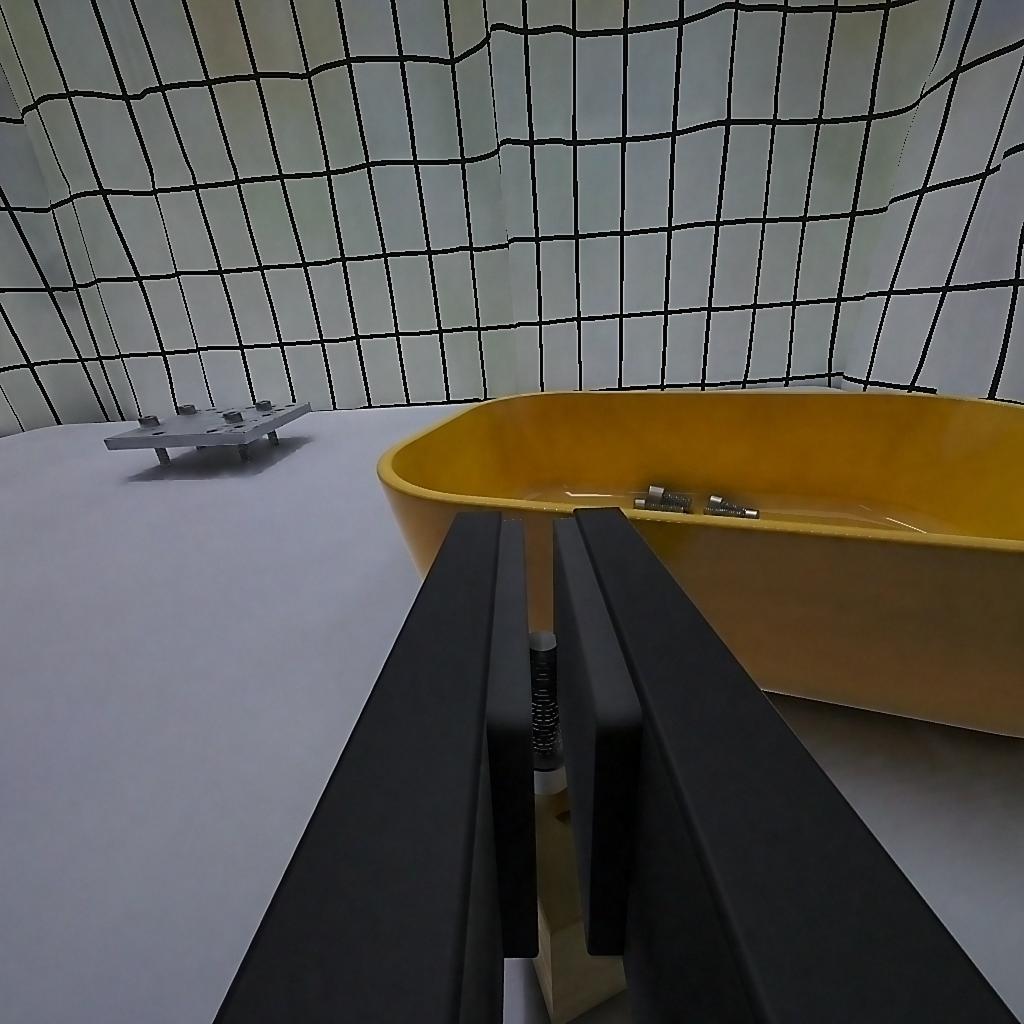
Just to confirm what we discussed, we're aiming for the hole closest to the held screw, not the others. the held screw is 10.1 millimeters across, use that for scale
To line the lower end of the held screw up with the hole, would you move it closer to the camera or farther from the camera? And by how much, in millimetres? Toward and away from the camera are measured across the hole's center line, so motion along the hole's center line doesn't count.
Farther, 2.4 mm

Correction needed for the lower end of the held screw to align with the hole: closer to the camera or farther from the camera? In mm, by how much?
Farther, 2.4 mm

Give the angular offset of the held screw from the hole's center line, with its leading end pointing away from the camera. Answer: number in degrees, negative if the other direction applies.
-4

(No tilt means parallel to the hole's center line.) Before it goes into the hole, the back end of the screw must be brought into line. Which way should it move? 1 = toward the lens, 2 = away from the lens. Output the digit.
1

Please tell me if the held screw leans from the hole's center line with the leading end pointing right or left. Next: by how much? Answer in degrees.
Left, 1 degree

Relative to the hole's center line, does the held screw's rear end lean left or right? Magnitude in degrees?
Right, 1 degree

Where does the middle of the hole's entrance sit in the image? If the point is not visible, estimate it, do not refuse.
[576, 791]

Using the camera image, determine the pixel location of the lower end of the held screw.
[543, 768]

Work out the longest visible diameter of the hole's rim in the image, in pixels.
71 px

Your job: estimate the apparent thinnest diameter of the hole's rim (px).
64 px

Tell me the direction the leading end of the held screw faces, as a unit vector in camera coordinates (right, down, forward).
[0.04, 0.93, 0.36]

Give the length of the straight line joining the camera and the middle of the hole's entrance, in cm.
9.4 cm

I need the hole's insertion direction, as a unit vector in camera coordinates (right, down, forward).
[0.06, 0.90, 0.43]

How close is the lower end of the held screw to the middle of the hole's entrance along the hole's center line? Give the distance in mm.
9.4 mm

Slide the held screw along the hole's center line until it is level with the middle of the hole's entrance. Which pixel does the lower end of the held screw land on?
[545, 803]
